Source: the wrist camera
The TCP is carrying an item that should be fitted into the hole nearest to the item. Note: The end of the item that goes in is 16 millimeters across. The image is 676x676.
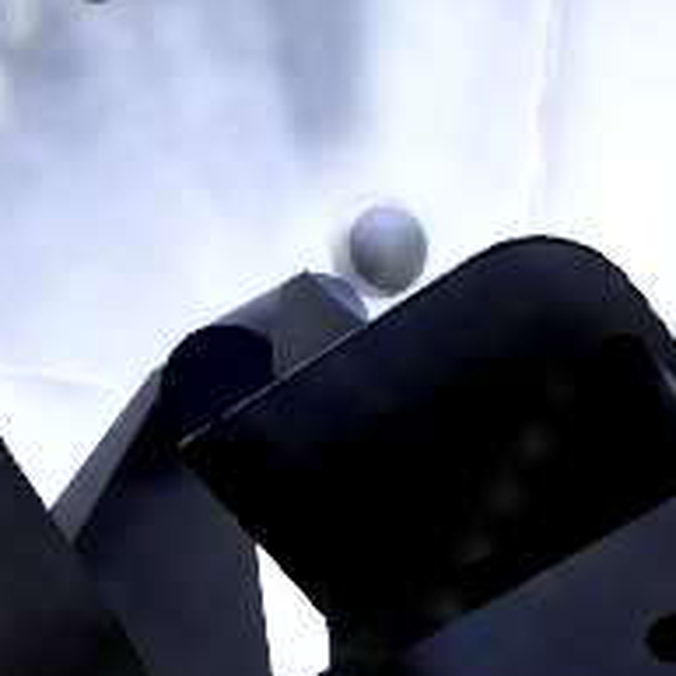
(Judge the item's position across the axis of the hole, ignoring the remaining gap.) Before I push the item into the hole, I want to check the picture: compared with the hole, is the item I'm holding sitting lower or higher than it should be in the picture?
lower

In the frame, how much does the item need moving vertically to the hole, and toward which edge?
11 mm, toward the top edge

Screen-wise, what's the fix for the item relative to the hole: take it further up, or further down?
Take it further up on the screen.

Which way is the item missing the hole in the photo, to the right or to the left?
It's missing it to the left.

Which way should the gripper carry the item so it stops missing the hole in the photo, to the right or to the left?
It should carry it to the right.

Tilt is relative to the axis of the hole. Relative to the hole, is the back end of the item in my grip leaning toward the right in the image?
Yes

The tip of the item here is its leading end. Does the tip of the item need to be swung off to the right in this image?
Yes.

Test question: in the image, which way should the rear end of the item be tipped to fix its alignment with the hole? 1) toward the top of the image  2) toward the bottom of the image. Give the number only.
1

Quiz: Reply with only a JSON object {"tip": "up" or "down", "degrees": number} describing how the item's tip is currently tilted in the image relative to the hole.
{"tip": "up", "degrees": 4}

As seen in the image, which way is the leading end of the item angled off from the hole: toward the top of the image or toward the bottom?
top
